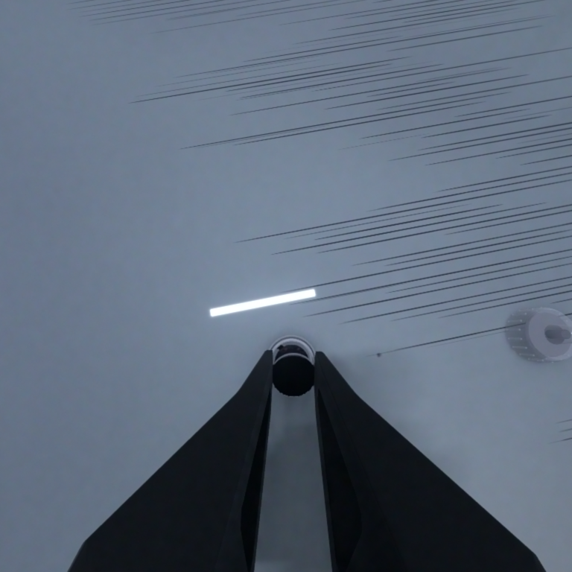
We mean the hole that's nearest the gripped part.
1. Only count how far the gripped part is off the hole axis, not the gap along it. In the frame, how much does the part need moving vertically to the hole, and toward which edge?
1.9 mm, toward the top edge
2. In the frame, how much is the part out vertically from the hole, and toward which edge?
1.9 mm, toward the bottom edge
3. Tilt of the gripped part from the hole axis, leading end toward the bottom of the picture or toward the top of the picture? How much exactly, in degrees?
Can't tell exactly from this view: probably between 38.0° up and 1.0° down. I'd look again from closer, or from another side.
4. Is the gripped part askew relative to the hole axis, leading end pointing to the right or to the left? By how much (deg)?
Can't tell exactly from this view: somewhere between 9.0° left and 32.0° right. A closer look or another angle would help.
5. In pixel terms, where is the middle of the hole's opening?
(291, 362)
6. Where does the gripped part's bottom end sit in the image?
(293, 372)
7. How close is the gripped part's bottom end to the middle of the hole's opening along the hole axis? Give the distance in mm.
Can't tell exactly from nearly end-on: roughly 12 to 27 mm. A look from the side would help.
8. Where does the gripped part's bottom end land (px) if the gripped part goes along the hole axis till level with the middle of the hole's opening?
(292, 365)
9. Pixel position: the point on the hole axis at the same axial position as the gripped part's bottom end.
(292, 368)
